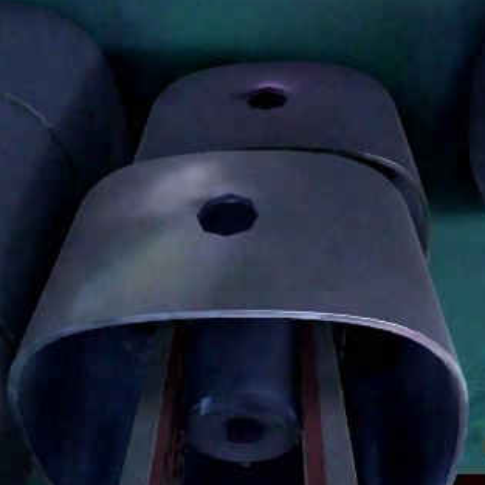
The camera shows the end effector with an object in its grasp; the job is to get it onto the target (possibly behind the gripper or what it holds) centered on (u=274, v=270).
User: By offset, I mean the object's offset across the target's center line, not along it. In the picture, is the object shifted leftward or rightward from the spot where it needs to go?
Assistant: It's shifted leftward.
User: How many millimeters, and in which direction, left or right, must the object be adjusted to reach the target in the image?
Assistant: 6.9 mm, right
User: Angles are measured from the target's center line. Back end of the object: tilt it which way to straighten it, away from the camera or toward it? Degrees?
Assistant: Away from the camera, 2°
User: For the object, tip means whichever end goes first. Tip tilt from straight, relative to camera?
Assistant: 2° away from the camera.
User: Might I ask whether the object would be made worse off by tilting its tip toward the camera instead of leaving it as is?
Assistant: No
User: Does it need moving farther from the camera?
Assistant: Yes.
